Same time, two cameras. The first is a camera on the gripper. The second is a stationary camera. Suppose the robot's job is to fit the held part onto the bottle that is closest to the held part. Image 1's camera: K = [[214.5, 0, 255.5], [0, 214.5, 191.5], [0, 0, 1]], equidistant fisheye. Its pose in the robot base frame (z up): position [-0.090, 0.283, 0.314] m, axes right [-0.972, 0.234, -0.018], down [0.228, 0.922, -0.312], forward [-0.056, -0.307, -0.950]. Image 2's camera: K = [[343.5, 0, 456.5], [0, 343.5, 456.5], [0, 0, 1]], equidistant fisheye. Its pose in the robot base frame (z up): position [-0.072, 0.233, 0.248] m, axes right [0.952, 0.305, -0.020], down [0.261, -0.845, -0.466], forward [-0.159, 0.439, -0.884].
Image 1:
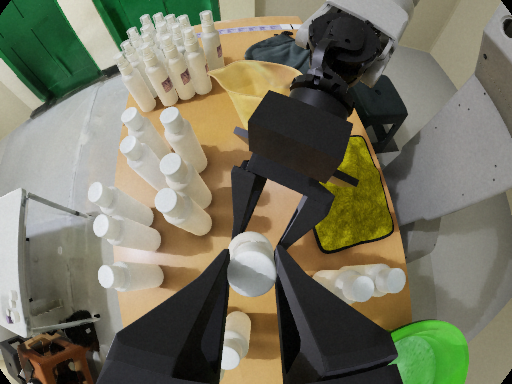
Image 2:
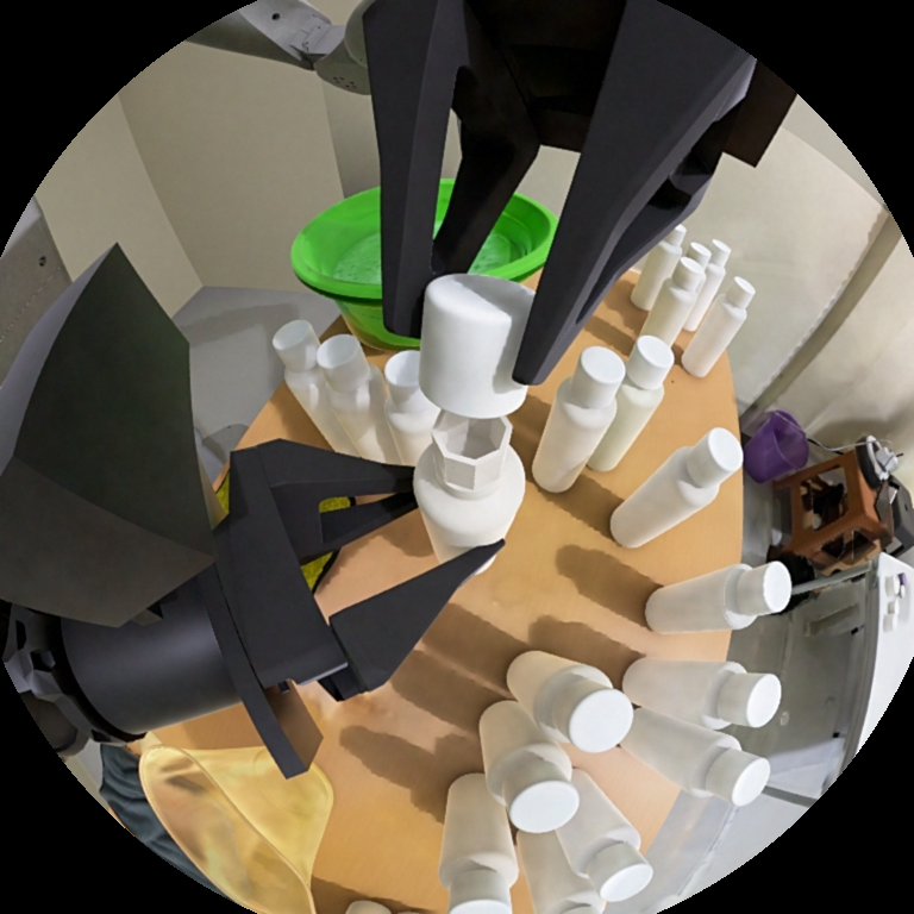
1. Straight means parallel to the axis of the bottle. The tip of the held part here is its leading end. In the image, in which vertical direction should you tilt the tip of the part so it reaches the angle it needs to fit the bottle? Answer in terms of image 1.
Down

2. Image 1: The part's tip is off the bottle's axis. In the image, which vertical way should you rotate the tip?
Down

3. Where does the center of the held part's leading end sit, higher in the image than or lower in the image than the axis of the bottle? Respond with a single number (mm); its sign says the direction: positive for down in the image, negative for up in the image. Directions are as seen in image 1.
+5.6

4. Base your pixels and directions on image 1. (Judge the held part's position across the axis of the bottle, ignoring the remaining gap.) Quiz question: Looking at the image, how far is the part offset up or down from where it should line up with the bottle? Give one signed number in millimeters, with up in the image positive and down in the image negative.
-5.6 mm

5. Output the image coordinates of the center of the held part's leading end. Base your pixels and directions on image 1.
(252,262)

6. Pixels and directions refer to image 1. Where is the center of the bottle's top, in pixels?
(248,253)

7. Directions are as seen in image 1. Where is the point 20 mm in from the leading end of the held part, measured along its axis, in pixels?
(251,273)

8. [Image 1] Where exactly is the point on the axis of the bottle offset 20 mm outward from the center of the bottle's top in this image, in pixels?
(246,252)

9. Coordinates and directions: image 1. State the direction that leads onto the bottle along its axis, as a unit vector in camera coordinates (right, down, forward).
[0.02, 0.31, 0.95]

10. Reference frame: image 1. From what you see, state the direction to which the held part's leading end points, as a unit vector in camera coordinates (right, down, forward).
[0.00, 0.03, 1.00]

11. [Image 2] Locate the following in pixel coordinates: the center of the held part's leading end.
(472,383)

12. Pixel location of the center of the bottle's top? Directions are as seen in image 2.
(471,428)

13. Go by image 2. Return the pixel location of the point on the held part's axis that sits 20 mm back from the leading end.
(486,304)

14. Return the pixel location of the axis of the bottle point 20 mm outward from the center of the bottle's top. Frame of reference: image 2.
(473,374)

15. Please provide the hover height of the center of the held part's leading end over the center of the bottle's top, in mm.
9.4 mm

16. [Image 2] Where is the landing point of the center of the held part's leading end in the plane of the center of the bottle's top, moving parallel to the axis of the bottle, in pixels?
(471,407)

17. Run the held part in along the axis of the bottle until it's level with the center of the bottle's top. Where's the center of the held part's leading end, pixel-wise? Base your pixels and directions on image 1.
(253,262)

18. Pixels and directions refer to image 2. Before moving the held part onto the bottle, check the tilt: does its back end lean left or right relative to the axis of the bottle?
right

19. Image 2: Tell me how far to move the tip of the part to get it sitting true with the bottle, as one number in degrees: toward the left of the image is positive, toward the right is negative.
-7°
